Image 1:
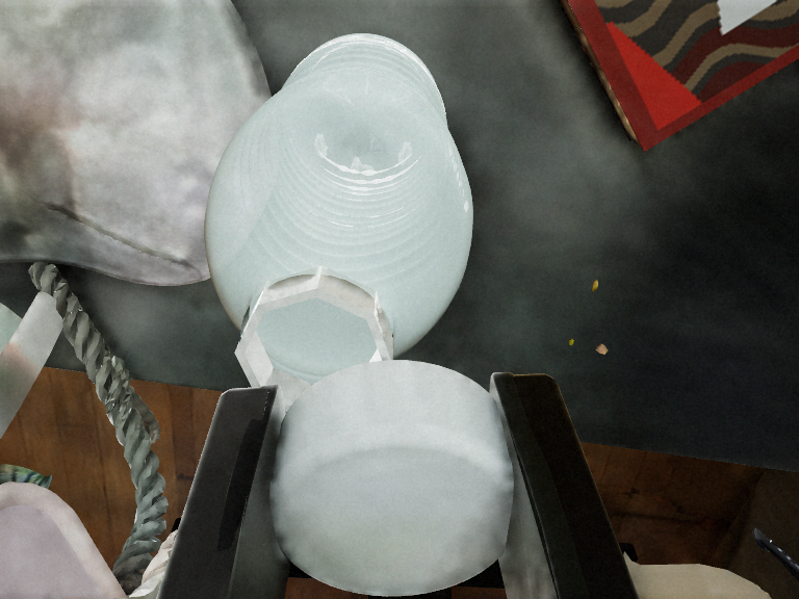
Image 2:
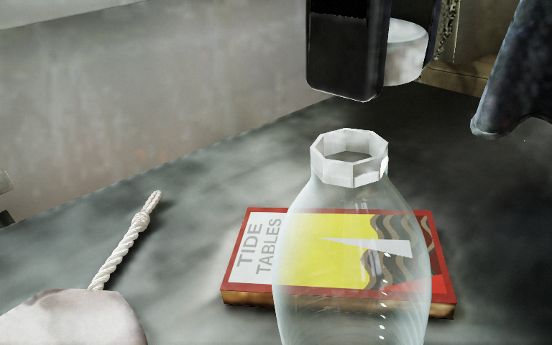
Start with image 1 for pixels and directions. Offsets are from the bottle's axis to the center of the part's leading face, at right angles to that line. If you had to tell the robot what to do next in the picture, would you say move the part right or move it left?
I'd say move it left.
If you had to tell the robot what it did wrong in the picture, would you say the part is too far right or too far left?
I'd say it's too far right.
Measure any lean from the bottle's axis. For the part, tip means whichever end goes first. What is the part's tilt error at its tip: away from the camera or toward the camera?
The tip is off by 6° toward the camera.
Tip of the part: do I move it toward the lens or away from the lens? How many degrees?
Away from the lens, 6°
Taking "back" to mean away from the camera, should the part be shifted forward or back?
back
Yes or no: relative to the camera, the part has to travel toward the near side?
No
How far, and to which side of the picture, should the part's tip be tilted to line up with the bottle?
2° to the right
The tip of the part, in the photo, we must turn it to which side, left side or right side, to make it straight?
right
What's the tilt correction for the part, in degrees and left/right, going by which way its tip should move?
2° right
